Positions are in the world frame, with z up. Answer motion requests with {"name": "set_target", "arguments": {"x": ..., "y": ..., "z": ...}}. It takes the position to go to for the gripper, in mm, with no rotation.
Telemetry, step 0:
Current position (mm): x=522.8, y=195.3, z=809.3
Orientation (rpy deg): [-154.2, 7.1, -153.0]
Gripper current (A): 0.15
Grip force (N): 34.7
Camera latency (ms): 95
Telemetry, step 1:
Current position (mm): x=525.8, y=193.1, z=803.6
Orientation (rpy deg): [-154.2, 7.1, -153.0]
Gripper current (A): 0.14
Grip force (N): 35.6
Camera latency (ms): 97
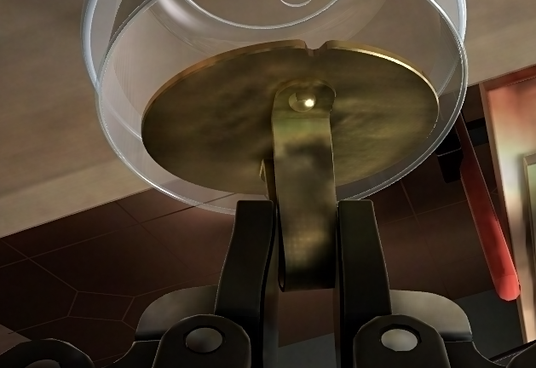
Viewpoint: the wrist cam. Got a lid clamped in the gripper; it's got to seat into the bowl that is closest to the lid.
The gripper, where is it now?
x=525.8, y=193.1, z=803.6
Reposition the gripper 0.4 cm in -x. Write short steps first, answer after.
Now at x=525.8, y=193.1, z=803.6
Move by x=-4.0, y=0.0, z=0.0
x: 525.8 - 4.0 = 521.8
y: 193.1 + 0.0 = 193.1
z: 803.6 + 0.0 = 803.6
=> {"name": "set_target", "arguments": {"x": 521.8, "y": 193.1, "z": 803.6}}
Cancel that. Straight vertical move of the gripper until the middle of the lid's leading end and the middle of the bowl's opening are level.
{"name": "set_target", "arguments": {"x": 525.8, "y": 193.1, "z": 786.6}}
